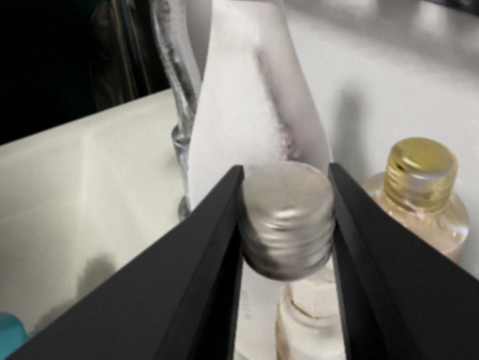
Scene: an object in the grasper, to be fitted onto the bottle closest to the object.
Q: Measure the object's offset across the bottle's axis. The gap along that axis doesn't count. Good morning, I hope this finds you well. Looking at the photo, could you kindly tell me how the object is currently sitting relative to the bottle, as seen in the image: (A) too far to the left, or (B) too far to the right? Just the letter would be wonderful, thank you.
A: A
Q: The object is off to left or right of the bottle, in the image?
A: Left
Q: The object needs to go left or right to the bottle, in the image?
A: Right
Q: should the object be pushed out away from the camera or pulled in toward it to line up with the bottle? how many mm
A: pushed out away from the camera, 7.0 mm
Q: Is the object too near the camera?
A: Yes
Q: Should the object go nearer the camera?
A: No
